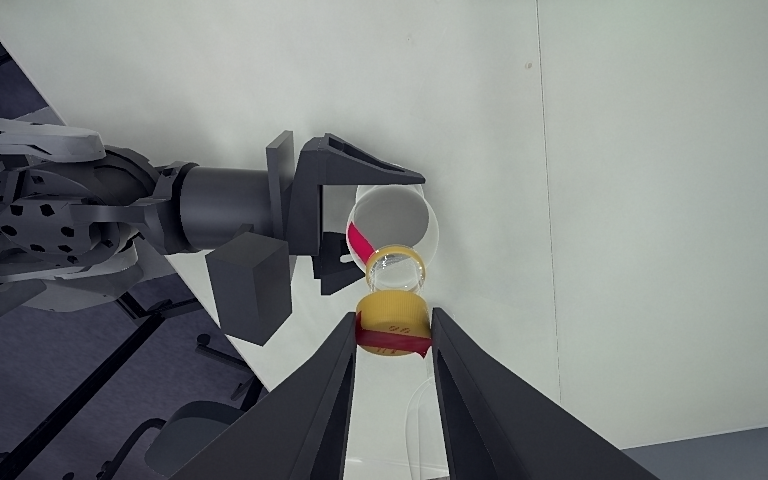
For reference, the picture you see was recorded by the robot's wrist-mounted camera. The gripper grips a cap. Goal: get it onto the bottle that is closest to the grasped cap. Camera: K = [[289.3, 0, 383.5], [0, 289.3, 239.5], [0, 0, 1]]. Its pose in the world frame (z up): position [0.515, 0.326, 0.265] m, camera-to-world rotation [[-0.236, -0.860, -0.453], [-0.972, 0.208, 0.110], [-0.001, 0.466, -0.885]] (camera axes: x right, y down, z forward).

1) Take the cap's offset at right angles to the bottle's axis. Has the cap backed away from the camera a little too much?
No
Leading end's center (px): x=392, y=311
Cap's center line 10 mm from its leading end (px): x=392, y=333
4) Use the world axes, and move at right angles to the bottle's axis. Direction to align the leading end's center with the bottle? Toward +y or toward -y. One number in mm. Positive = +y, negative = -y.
-1.7
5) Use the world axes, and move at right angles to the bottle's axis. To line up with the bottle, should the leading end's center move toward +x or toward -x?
-x
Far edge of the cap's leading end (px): x=393, y=329
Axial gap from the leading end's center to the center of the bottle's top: 19.8 mm
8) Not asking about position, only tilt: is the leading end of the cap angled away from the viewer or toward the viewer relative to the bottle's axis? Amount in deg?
16 degrees toward
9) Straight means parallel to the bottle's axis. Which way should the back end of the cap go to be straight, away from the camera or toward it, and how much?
Toward the camera, 16 degrees.
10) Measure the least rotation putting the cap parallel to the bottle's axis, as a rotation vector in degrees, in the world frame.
[4, 15, 0]
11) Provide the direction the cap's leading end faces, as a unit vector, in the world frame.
[0.26, -0.06, -0.96]
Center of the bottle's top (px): x=396, y=290
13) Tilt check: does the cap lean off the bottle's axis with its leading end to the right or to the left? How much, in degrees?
1 degree right
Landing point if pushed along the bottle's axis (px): x=391, y=282
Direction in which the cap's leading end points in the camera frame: [0.00, -0.69, 0.72]
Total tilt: 16 degrees
